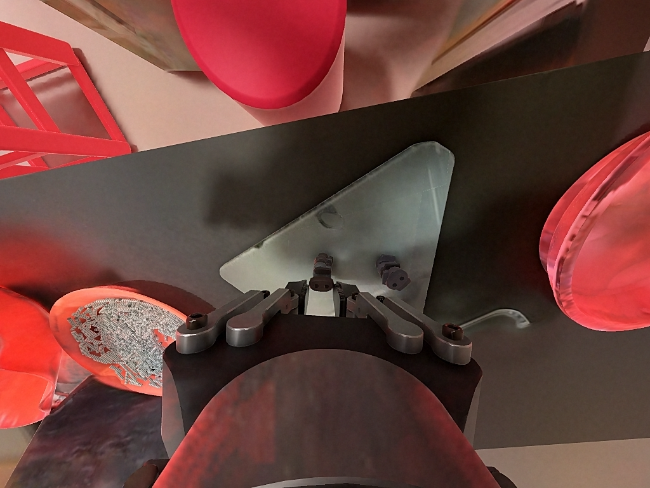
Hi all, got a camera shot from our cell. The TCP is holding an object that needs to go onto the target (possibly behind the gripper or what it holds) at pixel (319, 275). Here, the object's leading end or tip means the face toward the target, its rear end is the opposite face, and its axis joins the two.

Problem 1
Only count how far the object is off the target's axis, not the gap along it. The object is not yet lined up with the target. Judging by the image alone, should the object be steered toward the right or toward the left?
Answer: Toward the left
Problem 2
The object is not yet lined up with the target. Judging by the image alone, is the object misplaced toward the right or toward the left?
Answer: Toward the right
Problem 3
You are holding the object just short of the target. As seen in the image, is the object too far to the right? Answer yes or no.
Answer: Yes
